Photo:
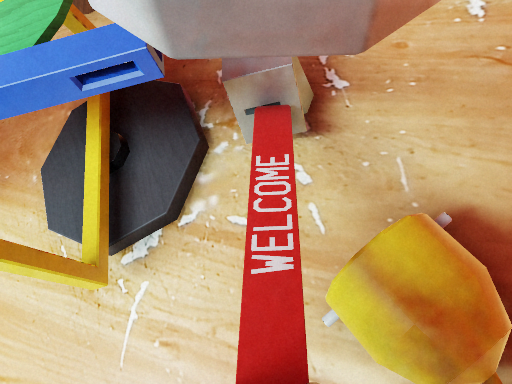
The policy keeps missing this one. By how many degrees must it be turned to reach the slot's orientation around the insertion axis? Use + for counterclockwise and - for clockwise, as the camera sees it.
9°
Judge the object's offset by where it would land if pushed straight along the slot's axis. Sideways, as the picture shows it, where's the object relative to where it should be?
Too far right
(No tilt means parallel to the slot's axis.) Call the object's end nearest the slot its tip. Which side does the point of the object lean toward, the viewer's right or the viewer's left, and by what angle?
The viewer's right, 4°
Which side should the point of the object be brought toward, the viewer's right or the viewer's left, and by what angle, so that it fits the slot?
The viewer's left, 4°
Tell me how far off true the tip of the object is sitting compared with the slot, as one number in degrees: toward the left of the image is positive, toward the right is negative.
-4°
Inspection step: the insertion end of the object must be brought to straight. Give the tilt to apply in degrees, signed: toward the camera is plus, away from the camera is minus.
12°
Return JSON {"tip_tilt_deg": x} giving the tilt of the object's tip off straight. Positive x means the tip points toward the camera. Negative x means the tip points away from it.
{"tip_tilt_deg": -12}
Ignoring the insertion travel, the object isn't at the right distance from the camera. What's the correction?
Move it farther from the camera.
